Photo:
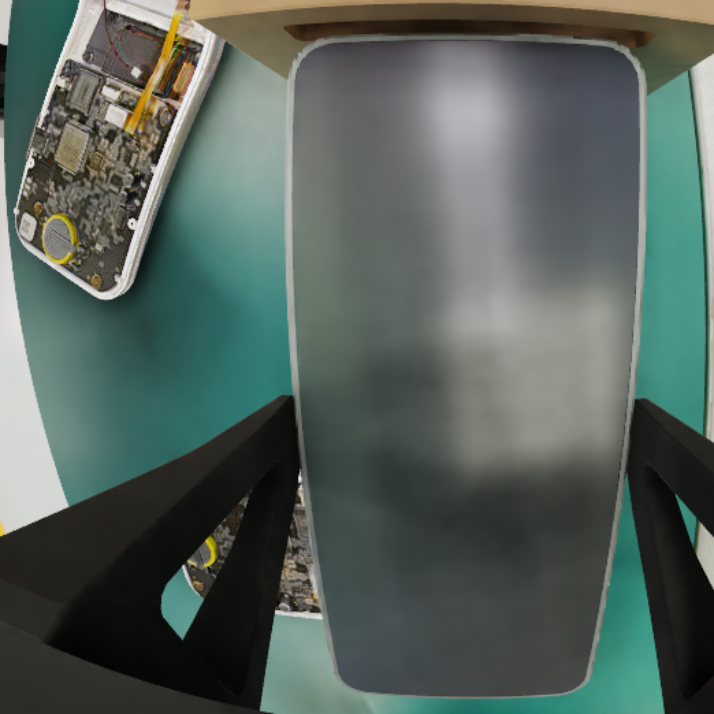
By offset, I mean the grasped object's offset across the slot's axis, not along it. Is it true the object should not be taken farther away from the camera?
Yes
